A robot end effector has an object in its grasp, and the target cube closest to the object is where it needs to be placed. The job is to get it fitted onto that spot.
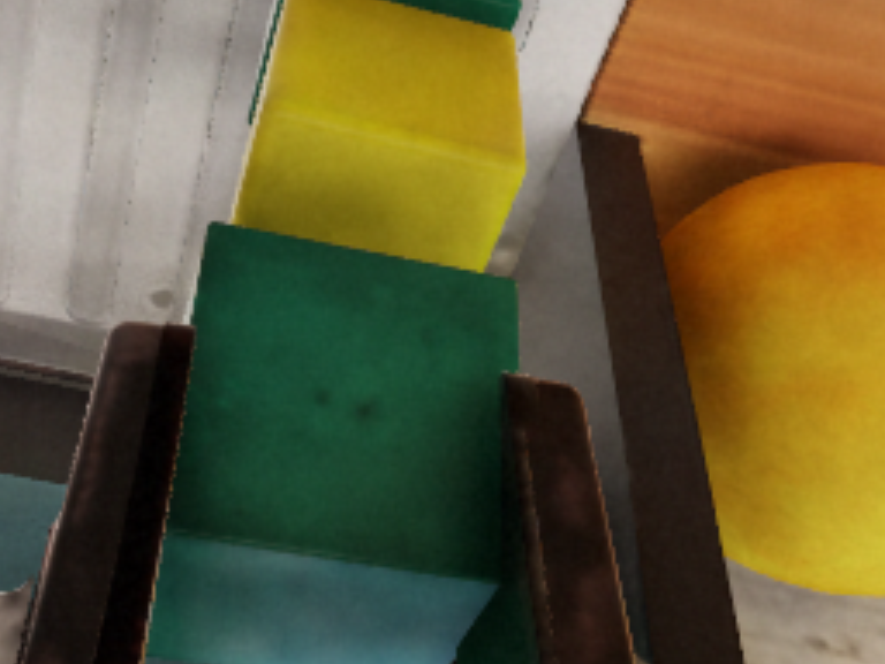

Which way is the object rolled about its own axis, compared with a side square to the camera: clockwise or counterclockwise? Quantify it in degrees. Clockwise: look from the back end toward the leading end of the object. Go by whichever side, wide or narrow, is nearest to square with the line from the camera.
10° clockwise
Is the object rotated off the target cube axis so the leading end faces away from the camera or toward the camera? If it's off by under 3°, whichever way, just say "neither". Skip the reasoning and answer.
toward
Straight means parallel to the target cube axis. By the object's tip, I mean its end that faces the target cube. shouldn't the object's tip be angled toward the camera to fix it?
no
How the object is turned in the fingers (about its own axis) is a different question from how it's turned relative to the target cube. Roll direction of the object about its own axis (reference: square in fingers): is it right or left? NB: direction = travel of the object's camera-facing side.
right
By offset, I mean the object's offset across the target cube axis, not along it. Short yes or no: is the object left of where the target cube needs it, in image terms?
Yes
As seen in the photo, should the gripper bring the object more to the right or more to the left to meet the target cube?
It should bring it more to the right.
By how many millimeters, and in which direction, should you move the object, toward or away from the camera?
2.3 mm away from the camera
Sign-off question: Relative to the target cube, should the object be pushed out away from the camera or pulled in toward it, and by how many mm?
Out away from the camera, 2.3 mm
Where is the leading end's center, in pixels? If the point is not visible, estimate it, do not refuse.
(332,329)
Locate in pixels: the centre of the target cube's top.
(362,243)
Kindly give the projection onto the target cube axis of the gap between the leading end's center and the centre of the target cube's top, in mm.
16.1
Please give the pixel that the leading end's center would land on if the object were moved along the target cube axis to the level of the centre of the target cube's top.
(342,226)
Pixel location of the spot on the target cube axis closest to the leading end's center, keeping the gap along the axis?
(354,347)
